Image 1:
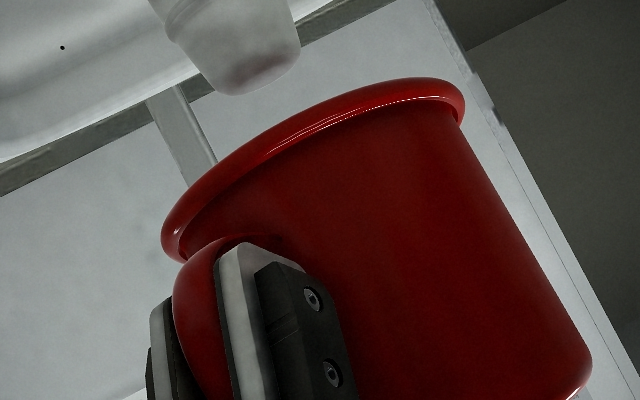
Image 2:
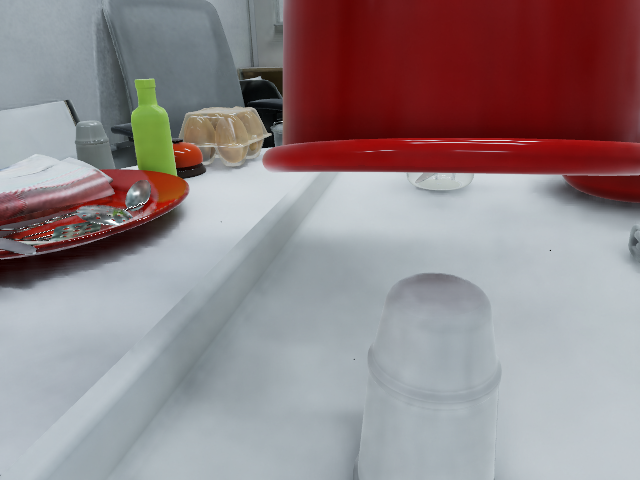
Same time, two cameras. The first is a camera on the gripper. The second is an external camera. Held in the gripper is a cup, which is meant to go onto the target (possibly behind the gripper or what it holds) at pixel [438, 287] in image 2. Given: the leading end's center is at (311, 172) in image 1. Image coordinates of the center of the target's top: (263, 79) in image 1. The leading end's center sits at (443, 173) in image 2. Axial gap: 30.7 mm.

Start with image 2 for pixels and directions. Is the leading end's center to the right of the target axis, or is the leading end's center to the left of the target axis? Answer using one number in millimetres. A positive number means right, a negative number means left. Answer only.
-0.5

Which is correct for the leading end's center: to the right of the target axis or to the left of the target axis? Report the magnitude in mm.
0.5 mm left

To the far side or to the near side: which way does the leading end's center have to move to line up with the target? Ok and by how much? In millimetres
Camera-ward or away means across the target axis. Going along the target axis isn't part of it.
3.4 mm to the near side

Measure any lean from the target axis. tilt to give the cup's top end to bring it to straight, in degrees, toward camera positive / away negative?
+13°
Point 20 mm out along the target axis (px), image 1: (295, 140)
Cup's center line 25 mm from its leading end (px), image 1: (352, 250)
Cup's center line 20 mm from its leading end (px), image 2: (447, 92)
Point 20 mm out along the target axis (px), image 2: (442, 217)
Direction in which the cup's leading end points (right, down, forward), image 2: [-0.01, 0.99, 0.15]
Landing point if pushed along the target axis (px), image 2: (436, 282)
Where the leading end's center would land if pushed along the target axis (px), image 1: (262, 76)
